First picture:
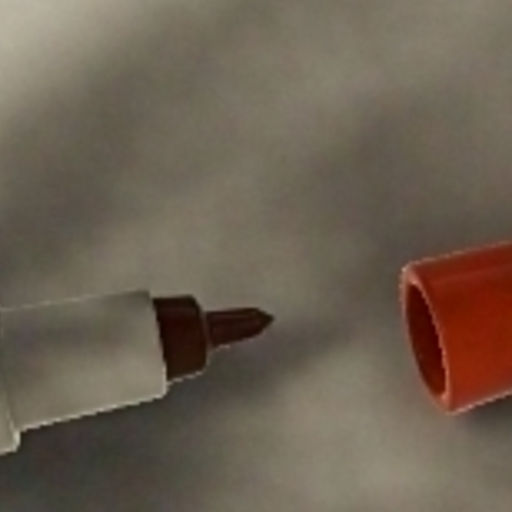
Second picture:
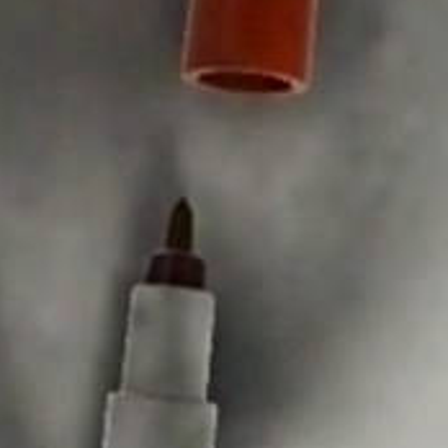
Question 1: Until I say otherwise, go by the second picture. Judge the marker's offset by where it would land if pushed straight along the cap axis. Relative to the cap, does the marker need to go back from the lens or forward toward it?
Back from the lens, 1.8 mm.
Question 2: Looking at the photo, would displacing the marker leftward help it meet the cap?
No
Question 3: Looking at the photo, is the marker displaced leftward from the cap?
Yes
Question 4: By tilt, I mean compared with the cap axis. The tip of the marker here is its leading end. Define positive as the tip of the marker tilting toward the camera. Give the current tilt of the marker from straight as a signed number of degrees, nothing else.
-5
